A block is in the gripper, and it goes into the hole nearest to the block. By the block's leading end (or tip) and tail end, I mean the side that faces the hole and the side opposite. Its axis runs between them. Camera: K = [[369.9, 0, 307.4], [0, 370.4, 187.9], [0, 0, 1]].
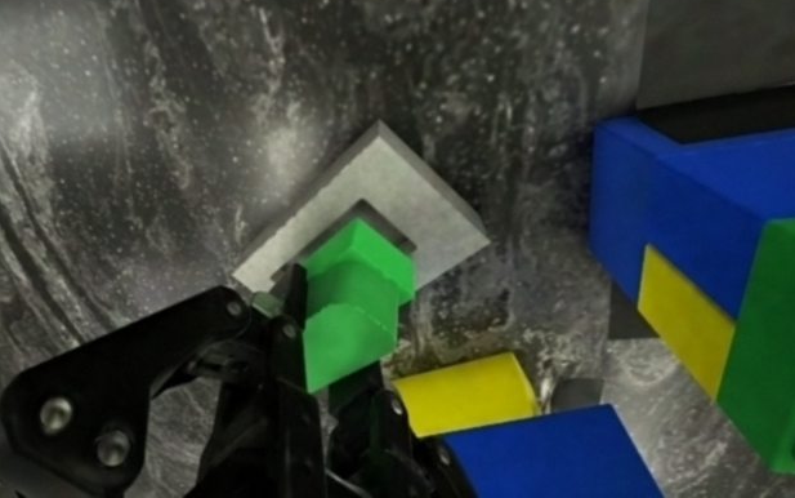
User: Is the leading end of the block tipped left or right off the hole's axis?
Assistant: Right
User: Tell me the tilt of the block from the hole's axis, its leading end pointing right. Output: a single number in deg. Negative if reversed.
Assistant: 2.7
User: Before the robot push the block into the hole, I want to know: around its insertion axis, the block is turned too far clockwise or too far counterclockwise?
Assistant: Too far counterclockwise
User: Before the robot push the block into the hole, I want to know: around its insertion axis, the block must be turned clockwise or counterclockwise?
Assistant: Clockwise
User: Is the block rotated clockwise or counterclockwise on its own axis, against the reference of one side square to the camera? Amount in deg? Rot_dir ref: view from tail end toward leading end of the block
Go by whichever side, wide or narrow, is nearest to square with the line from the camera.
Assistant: 30.1° clockwise
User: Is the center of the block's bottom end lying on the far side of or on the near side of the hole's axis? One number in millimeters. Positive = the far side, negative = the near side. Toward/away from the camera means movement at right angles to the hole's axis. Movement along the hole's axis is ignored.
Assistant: -2
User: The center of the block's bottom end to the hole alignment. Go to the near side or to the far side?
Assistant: Far side
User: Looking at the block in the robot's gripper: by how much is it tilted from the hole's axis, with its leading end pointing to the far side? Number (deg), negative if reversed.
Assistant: -5.2
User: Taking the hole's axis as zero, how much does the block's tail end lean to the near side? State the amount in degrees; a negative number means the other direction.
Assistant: -5.2
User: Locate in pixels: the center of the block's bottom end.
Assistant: [336, 277]
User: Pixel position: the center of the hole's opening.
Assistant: [338, 263]
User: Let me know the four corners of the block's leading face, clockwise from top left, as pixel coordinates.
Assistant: [269, 289], [357, 215], [415, 263], [319, 325]
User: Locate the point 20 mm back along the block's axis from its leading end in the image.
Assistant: [327, 313]
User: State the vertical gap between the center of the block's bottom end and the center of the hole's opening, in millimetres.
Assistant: 13
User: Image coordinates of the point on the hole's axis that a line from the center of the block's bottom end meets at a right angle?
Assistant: [335, 281]
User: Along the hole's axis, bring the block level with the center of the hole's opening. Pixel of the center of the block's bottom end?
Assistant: [339, 260]
